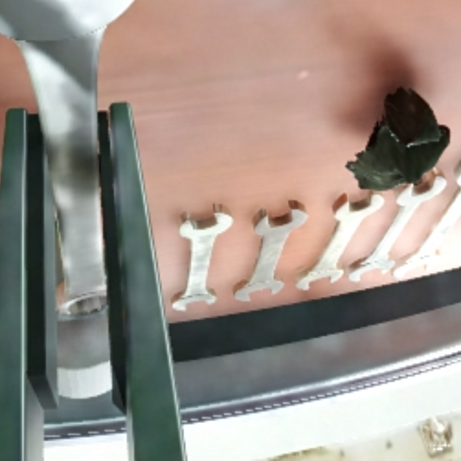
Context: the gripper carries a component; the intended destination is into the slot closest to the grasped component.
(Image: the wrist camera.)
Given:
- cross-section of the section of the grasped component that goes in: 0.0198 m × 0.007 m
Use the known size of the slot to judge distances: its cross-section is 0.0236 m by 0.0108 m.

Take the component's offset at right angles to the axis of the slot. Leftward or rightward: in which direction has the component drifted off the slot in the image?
Rightward
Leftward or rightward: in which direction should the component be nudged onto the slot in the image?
Leftward
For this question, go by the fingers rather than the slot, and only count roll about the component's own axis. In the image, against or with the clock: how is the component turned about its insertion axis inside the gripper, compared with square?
against the clock
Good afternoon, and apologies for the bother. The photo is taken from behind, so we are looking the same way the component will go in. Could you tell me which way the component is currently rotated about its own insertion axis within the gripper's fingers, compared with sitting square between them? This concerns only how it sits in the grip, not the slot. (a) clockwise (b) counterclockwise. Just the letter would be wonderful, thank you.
b
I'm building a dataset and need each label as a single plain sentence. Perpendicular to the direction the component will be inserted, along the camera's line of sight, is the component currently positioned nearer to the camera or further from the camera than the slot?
It is positioned nearer to the camera.
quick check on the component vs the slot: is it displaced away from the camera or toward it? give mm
toward the camera, 3 mm
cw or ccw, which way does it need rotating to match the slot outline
cw
